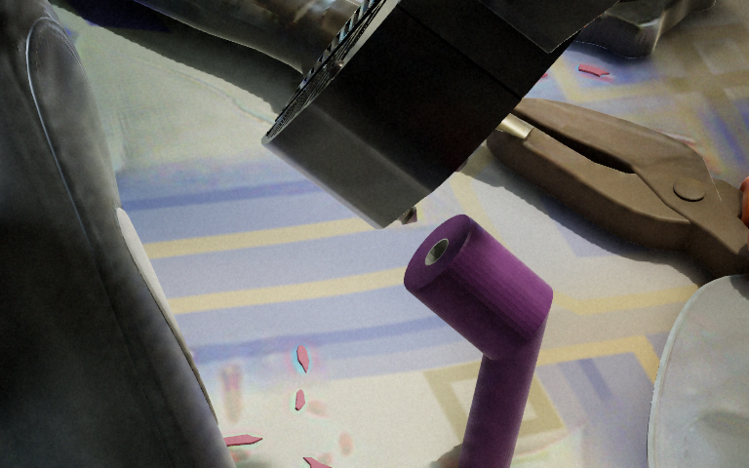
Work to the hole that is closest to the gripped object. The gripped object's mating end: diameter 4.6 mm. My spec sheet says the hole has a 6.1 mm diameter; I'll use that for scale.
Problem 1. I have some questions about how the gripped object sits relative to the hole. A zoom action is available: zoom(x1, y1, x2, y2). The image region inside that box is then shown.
zoom(380, 200, 490, 310)
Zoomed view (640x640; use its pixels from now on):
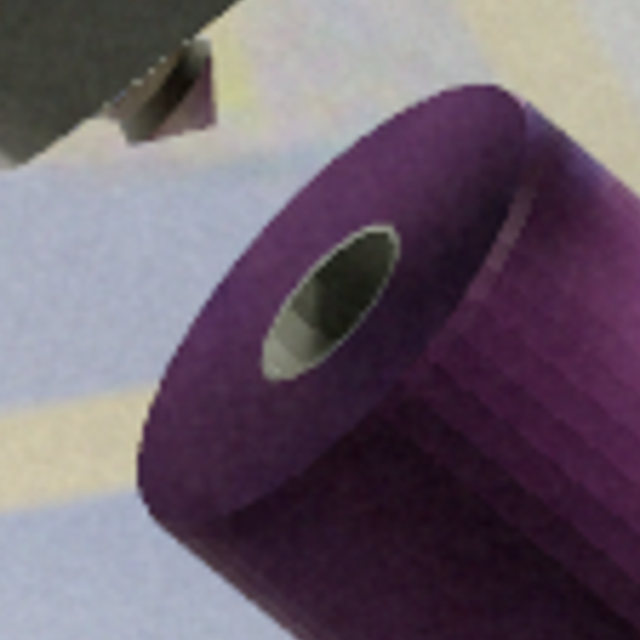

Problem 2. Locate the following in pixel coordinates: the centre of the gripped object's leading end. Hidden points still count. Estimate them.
(215, 126)

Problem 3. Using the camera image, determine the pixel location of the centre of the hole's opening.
(330, 302)

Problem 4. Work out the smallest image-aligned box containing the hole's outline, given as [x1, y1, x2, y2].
[268, 231, 392, 373]

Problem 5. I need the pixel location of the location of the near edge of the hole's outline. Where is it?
(355, 324)

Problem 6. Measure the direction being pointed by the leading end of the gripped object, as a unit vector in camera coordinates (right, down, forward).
[0.78, 0.59, 0.22]

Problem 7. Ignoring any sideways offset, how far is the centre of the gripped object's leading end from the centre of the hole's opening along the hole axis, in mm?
8.1 mm

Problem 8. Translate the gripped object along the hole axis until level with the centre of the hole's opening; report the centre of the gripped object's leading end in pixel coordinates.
(387, 271)

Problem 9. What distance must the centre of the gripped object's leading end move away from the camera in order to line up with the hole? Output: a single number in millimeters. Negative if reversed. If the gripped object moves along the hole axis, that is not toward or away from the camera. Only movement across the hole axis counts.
2.1

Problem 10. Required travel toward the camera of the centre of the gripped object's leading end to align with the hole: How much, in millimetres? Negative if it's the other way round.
-2.1

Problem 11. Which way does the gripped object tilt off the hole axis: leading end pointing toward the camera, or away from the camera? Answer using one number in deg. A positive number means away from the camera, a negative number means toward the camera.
-7.2

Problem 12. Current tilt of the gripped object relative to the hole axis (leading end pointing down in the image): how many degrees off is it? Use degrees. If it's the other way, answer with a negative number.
-2.9
